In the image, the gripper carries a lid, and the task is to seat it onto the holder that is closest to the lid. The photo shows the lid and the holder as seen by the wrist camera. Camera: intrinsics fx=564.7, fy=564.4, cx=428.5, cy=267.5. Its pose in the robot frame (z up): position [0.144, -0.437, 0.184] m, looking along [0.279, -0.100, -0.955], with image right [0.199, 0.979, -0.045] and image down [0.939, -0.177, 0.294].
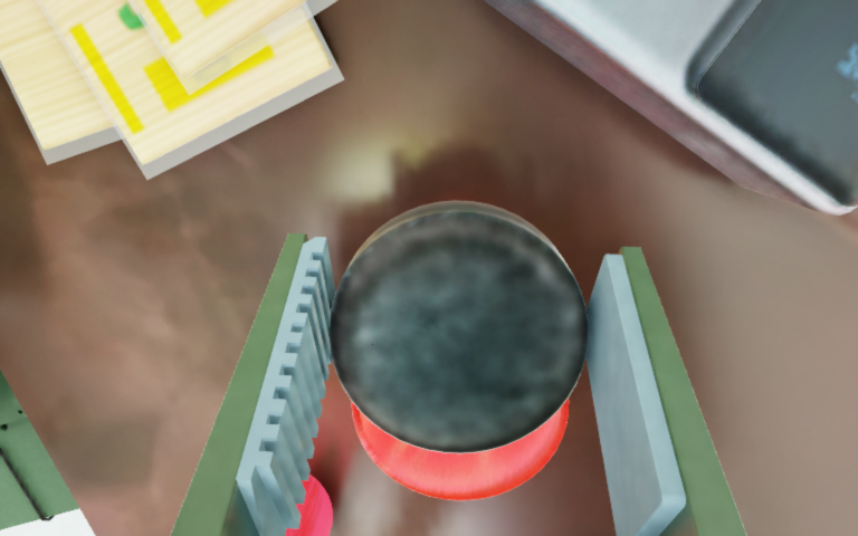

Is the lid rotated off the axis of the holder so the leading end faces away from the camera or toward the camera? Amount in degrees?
away, 1°
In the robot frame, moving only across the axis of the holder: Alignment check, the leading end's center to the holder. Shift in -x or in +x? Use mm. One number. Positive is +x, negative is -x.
22.9
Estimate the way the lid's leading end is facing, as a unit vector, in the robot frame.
[0.02, -0.01, -1.00]
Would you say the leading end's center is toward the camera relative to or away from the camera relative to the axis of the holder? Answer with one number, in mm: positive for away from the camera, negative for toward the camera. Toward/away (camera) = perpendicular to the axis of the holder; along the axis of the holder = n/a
-23.2
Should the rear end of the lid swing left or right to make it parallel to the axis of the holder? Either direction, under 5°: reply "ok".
ok
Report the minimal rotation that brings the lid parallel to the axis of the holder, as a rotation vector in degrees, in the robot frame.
[1, 1, 0]
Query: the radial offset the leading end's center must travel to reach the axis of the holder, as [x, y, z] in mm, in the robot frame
[22.9, -3.8, 0.0]
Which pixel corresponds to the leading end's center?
(456, 319)
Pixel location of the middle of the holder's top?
(459, 410)
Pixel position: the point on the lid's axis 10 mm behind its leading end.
(457, 337)
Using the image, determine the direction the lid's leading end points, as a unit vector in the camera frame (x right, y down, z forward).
[0.04, -0.28, 0.96]
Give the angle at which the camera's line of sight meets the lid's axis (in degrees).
21°
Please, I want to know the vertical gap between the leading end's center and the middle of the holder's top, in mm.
1.1 mm
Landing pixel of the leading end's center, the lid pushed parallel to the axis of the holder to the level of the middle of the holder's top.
(456, 317)
